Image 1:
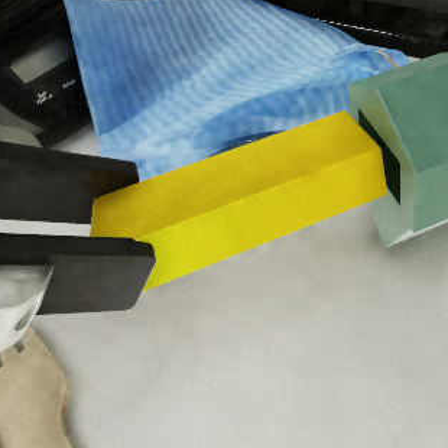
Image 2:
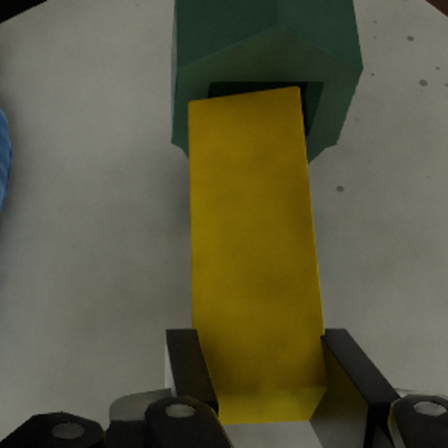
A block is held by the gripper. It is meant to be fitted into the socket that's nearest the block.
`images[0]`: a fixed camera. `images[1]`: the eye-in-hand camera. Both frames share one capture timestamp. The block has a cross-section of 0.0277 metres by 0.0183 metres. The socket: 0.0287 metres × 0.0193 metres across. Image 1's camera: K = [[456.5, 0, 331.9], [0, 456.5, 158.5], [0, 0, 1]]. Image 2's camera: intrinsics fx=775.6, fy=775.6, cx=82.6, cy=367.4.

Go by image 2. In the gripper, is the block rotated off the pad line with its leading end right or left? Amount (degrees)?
3° right

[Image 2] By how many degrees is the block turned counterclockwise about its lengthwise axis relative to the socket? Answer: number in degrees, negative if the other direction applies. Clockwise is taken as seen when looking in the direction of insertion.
11

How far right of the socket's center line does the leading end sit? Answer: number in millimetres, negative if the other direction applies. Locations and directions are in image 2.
-4

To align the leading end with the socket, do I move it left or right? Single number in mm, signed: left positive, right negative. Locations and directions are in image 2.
-4

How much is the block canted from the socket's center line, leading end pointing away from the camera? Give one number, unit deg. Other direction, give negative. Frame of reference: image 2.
0

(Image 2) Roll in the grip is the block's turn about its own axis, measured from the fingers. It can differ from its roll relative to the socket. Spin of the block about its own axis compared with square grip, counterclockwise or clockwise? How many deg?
11° counterclockwise
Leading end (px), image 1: (366, 150)
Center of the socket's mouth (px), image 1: (378, 155)
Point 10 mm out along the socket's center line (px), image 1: (349, 166)
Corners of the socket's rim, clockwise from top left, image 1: (357, 106), (400, 163), (400, 206), (361, 149)
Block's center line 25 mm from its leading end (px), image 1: (293, 177)
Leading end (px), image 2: (244, 117)
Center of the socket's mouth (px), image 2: (261, 110)
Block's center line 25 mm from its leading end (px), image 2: (249, 193)
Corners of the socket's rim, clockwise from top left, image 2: (209, 81), (325, 81), (308, 136), (202, 136)
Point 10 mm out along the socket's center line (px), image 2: (263, 139)
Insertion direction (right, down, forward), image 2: [0.05, -0.90, 0.44]
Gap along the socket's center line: 2 mm
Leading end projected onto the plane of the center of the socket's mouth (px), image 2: (244, 111)
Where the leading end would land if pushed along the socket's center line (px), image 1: (372, 148)
